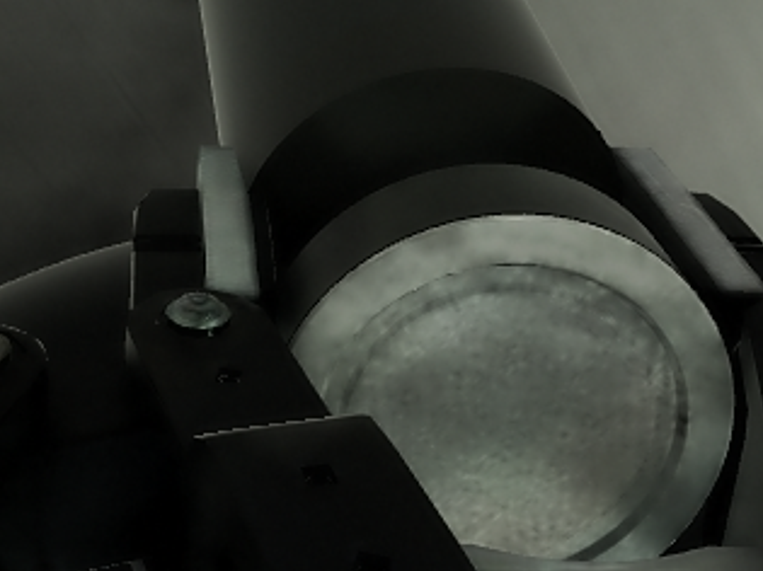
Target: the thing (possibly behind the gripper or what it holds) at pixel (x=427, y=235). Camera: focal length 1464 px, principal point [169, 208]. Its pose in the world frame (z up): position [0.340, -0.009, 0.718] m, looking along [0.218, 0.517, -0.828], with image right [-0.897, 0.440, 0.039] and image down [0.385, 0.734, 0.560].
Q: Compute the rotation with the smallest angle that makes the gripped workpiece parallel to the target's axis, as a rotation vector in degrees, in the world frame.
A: [-12, 3, 0]
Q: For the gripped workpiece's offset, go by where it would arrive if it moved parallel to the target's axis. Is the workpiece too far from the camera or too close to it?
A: Too far from the camera, by 2.1 mm.
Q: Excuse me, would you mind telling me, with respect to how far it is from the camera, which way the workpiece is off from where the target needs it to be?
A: Too far from the camera
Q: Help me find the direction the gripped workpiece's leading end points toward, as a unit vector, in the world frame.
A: [0.05, 0.21, -0.98]
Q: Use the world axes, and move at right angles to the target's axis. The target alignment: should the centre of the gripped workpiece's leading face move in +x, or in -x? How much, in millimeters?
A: 0.0 mm
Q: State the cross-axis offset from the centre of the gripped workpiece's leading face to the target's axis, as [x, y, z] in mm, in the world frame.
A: [0.0, -2.1, 0.0]
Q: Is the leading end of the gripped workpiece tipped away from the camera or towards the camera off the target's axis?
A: Away
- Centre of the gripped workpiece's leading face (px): [471, 363]
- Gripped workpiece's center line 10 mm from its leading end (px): [491, 416]
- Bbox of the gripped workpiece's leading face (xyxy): [258, 164, 687, 542]
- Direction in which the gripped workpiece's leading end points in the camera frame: [0.01, -0.37, 0.93]
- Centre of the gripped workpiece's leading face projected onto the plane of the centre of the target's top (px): [434, 249]
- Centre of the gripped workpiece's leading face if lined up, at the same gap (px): [463, 347]
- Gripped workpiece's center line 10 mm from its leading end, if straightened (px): [494, 435]
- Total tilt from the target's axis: 13°
